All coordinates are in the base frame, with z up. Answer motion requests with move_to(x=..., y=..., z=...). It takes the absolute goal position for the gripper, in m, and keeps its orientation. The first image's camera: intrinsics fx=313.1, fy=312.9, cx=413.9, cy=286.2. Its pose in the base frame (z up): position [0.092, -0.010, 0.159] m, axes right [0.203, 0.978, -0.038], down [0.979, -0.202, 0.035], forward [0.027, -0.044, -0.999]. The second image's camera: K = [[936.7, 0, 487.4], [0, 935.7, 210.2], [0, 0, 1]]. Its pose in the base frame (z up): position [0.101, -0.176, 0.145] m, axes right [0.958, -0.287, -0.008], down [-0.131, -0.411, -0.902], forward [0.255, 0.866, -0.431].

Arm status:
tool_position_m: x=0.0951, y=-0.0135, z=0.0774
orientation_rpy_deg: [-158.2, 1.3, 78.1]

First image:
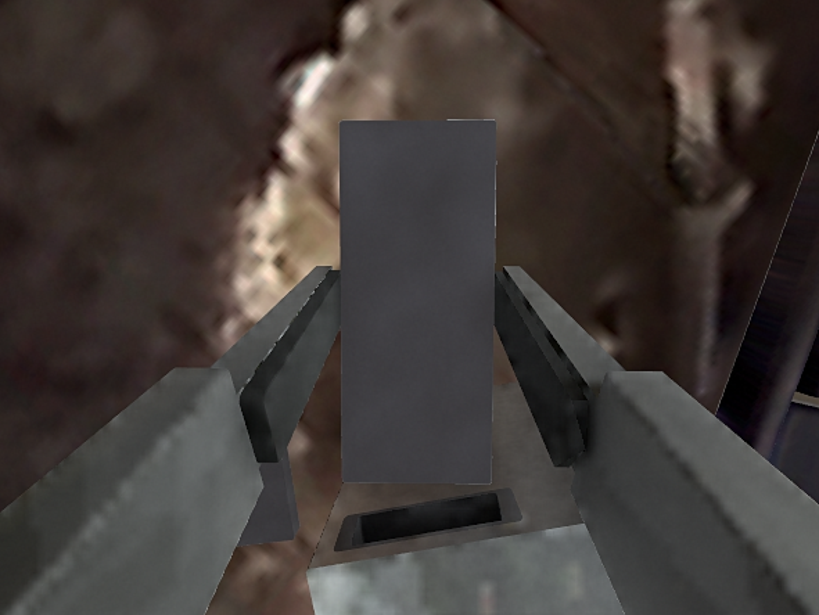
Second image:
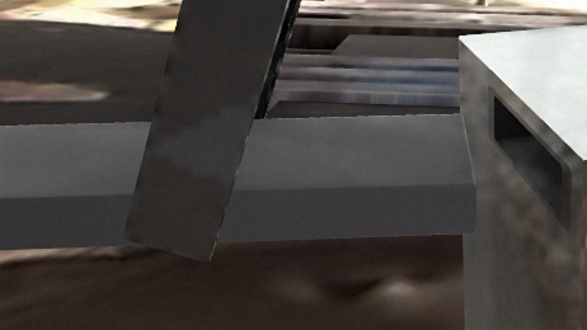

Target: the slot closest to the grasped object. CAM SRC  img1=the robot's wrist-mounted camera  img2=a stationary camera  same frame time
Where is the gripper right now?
x=0.0951, y=-0.0135, z=0.0774
